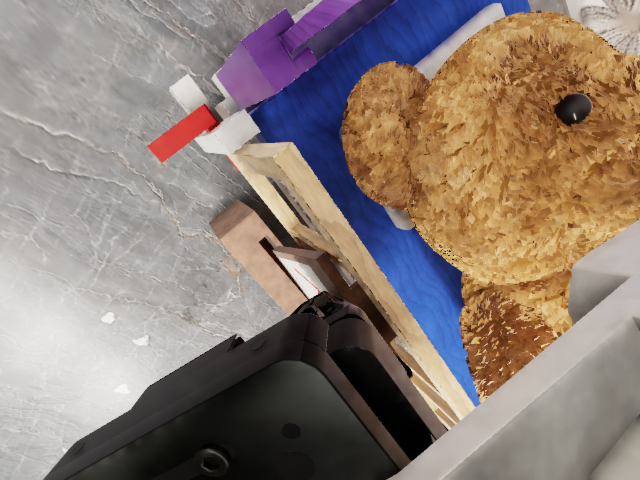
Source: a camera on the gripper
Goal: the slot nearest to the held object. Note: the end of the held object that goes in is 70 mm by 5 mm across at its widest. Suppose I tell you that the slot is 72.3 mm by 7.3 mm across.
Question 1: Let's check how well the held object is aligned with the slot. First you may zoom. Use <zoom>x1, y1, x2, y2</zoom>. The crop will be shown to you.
<zoom>160, 210, 330, 380</zoom>
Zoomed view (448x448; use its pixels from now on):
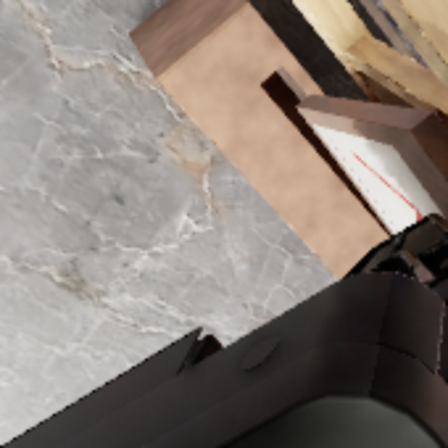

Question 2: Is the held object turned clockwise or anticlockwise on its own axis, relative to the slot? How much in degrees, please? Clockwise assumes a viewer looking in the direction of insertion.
4 degrees clockwise

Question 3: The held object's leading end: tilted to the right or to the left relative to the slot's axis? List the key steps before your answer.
Leading end at [389, 214]
10 mm back along its center line: [402, 221]
If it were straight, that would be at [404, 229]
The difference has a component of 1.8 px to the left
At about 4.07 px/mm, that's 1.8 / 4.07 = 0.4 mm
Its rear end leans asin(0.4 / 10) = 2° that way, so its leading end points to the right
Answer: Right

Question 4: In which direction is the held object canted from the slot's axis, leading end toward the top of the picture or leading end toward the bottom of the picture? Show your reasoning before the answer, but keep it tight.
Leading end at [389, 214]
10 mm back along its center line: [402, 221]
If it were straight, that would be at [404, 229]
The difference has a component of 8.5 px toward the top of the picture
At about 4.03 px/mm, that's 8.5 / 4.03 = 2.1 mm
Its rear end leans asin(2.1 / 10) = 12° that way, so its leading end points toward the bottom of the picture
Answer: Down

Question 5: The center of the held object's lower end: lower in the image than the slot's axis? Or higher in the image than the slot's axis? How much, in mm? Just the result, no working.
2.9 mm lower

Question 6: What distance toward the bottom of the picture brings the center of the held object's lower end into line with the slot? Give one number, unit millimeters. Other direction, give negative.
-2.9

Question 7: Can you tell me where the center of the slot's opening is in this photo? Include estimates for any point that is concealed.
[356, 176]

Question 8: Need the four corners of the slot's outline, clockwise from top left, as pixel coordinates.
[259, 84], [282, 65], [442, 257], [422, 275]

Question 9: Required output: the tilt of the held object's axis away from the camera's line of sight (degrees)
20

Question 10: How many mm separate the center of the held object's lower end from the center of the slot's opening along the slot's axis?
21.0 mm

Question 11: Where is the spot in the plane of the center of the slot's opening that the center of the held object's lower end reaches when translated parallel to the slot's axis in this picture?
[361, 186]
